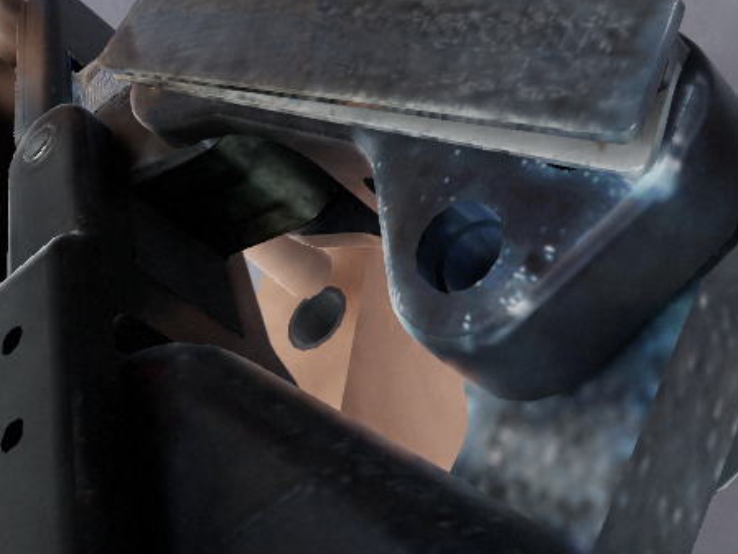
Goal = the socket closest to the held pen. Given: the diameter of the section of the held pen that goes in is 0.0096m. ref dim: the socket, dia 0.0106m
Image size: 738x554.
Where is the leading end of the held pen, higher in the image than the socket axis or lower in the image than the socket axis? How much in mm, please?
Higher, 5.0 mm

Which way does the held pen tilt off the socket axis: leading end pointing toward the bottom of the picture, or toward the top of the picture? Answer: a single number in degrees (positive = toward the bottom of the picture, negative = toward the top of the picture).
-4

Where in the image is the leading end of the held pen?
[315, 276]

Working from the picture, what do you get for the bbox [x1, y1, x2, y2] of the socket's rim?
[293, 291, 340, 344]

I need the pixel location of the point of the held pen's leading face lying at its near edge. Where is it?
[328, 288]

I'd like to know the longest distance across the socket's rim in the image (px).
60 px

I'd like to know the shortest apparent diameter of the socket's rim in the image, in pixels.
37 px

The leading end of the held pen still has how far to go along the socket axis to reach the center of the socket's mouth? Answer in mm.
5.7 mm

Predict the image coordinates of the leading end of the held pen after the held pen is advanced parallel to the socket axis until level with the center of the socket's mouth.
[334, 295]

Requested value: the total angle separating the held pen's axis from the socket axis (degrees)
4°
